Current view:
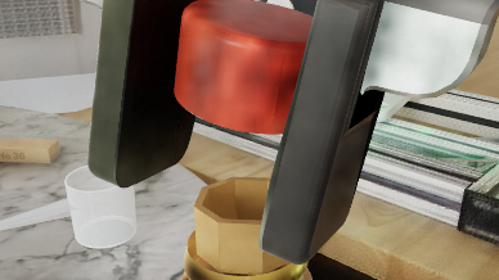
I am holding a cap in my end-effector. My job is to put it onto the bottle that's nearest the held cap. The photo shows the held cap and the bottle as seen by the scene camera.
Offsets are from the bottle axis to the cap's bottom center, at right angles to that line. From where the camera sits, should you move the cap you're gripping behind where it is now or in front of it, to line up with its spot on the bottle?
Behind
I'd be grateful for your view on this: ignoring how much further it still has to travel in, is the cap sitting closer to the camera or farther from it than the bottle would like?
closer
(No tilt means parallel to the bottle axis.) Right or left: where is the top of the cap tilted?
right
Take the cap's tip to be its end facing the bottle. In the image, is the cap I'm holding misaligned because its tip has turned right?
No
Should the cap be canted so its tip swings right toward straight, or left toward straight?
Right
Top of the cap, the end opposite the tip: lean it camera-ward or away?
Away
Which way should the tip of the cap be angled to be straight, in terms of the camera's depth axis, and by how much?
Toward the camera, 4°
